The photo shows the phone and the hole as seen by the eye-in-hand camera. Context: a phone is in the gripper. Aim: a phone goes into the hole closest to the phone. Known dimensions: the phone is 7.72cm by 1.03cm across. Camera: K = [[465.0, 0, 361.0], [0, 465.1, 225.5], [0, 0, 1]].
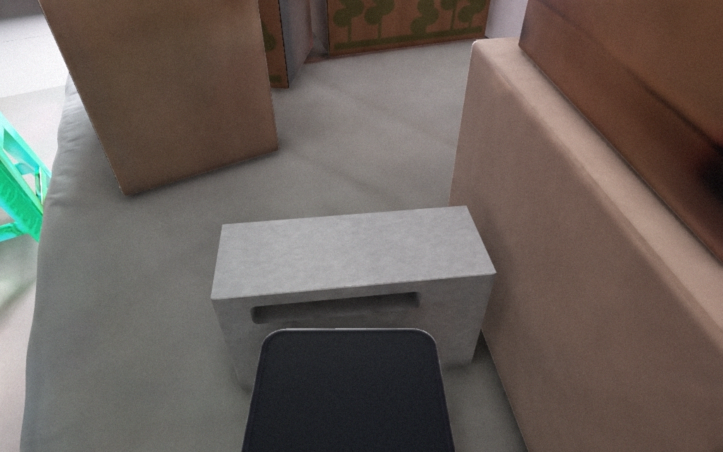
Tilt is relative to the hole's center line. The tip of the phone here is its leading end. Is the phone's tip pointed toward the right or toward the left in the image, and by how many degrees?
Toward the right, 6°

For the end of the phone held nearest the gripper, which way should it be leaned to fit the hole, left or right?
right

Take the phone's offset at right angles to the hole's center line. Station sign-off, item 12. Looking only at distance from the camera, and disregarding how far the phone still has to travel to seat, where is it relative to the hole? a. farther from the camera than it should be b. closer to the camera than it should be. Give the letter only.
a

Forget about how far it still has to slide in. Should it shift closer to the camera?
Yes

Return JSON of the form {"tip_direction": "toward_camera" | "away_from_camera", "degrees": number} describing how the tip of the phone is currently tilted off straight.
{"tip_direction": "away_from_camera", "degrees": 5}

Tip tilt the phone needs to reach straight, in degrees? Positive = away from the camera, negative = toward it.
-5°

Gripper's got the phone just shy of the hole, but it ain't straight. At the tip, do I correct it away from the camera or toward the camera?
Toward

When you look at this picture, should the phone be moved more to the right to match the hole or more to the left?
left

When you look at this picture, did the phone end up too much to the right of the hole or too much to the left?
right

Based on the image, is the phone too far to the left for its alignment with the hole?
No
